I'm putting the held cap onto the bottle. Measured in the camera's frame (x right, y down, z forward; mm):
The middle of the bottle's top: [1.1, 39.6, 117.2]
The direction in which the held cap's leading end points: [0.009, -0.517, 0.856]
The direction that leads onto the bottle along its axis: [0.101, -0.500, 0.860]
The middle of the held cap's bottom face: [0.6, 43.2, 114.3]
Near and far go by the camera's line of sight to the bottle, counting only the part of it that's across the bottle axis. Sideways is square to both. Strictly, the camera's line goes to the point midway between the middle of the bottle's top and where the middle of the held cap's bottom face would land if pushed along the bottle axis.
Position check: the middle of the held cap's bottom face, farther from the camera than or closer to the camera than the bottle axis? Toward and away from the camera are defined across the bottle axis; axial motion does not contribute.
farther
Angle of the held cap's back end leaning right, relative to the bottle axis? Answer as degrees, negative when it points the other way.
5
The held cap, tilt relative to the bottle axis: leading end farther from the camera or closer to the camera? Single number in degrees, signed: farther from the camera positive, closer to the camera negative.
-1
